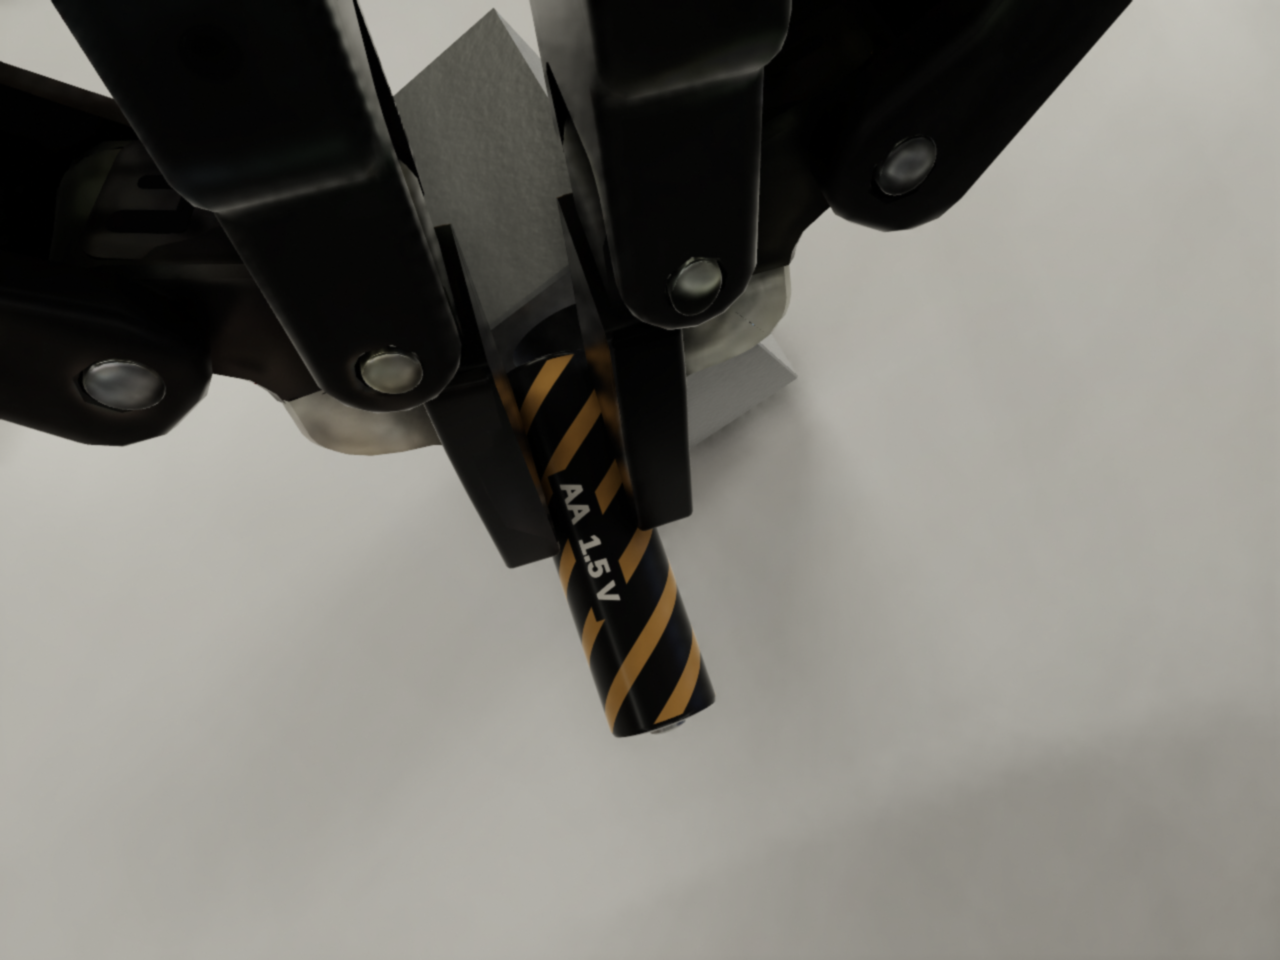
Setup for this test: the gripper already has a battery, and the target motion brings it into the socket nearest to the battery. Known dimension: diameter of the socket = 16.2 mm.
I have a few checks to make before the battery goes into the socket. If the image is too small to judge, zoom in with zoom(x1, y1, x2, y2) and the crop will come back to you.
zoom(230, 130, 810, 710)
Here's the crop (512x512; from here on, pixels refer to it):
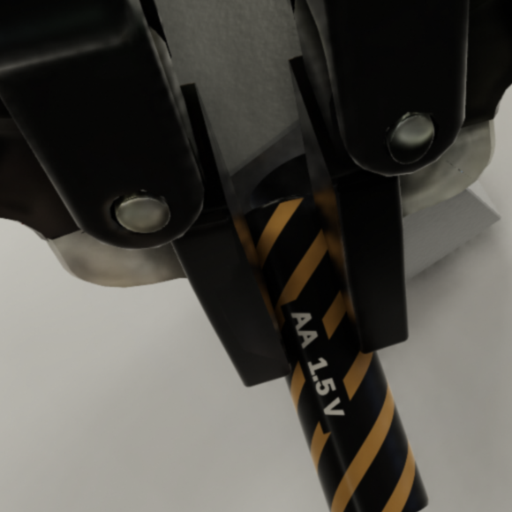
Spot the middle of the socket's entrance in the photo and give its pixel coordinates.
(297, 182)
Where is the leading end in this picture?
(278, 211)
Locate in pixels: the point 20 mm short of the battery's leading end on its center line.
(320, 334)
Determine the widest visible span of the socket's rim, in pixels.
104
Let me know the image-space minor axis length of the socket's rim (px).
44
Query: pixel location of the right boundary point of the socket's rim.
(343, 156)
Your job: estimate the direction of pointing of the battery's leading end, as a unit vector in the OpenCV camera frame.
[-0.33, -0.94, 0.11]
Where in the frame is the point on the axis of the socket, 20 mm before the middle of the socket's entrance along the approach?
(358, 290)
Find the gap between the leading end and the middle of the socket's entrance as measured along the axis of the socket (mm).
3.1
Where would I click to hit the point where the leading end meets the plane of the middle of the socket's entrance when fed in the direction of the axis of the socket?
(269, 194)
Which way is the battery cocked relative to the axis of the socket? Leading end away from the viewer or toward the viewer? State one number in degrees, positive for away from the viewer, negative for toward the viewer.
-8
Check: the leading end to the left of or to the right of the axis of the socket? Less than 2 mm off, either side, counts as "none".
left
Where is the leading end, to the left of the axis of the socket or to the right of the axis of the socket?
left
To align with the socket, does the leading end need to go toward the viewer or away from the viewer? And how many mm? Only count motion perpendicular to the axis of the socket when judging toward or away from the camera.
0.9 mm away
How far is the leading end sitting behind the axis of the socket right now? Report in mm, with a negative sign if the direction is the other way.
-0.9
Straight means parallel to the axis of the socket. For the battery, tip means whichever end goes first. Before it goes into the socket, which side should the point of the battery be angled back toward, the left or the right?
It should be angled back toward the left.
